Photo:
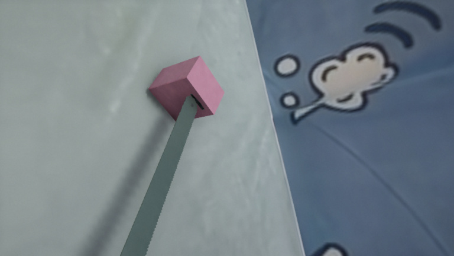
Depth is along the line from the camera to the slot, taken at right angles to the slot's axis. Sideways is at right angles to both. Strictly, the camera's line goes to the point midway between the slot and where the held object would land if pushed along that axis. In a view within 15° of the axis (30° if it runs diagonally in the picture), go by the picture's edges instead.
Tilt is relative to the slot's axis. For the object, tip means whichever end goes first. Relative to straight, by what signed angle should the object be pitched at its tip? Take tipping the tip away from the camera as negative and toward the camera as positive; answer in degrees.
+7°

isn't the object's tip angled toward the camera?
no

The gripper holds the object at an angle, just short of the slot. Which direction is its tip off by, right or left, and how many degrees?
Left, 5 degrees

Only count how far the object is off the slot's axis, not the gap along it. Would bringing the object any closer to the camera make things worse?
Yes

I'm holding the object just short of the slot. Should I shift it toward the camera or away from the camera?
I should shift it away from the camera.

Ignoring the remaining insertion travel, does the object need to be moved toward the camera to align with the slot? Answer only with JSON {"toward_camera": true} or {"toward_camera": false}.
{"toward_camera": false}

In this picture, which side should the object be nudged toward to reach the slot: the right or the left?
It should be nudged toward the right.
